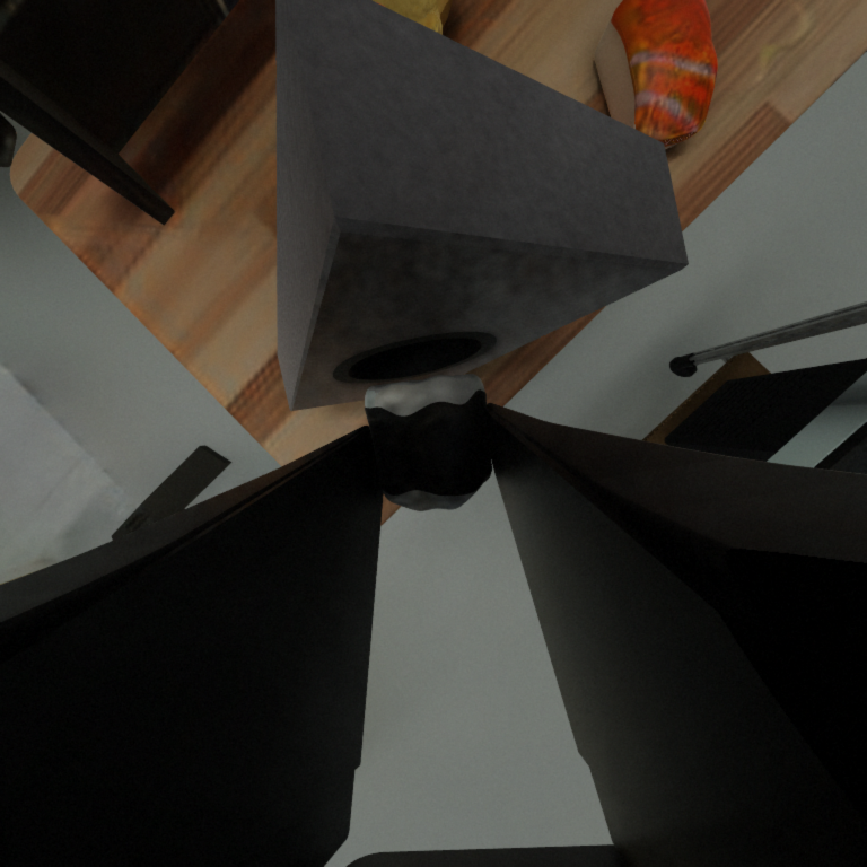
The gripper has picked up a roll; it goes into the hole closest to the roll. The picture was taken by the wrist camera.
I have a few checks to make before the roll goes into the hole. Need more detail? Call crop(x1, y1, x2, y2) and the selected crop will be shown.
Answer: crop(280, 320, 510, 550)
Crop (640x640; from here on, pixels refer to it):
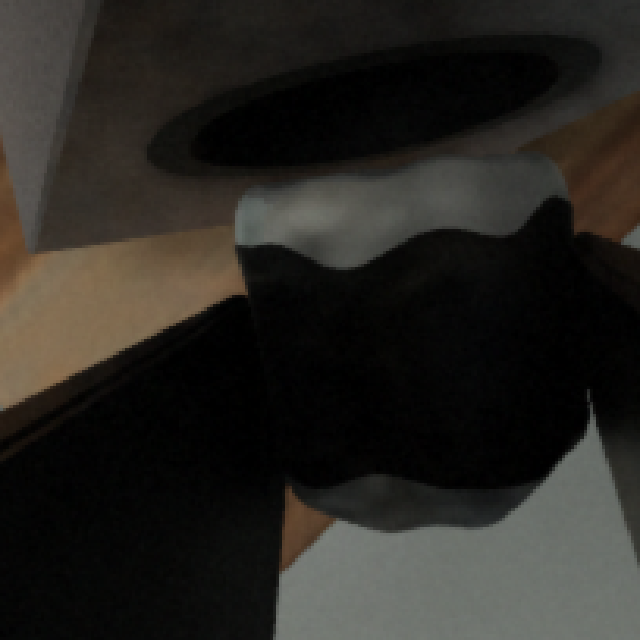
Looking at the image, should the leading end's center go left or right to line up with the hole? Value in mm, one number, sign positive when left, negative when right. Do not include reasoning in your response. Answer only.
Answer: 1
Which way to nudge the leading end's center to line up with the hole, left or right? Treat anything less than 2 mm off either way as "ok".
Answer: ok
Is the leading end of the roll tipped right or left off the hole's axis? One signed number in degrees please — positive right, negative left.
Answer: 4
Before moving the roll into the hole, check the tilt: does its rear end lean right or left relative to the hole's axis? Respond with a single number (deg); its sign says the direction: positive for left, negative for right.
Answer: 4
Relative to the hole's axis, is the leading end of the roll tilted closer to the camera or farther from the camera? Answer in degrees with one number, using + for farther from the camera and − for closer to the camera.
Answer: -5
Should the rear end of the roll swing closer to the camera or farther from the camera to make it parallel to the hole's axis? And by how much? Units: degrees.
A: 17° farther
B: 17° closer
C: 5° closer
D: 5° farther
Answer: C
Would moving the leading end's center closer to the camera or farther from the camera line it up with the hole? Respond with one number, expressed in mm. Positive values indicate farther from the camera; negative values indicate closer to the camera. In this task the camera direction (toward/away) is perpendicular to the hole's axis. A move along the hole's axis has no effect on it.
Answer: 1
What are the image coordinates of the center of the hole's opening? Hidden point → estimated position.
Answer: (376, 118)
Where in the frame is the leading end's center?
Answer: (393, 166)
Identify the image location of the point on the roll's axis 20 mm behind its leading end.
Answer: (420, 360)
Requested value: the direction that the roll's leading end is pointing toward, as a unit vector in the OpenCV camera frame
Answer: [-0.14, -0.98, -0.11]
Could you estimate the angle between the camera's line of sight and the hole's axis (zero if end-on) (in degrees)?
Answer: 77
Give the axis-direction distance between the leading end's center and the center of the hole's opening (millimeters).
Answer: 5
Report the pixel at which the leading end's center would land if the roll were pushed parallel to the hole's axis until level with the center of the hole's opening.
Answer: (381, 115)
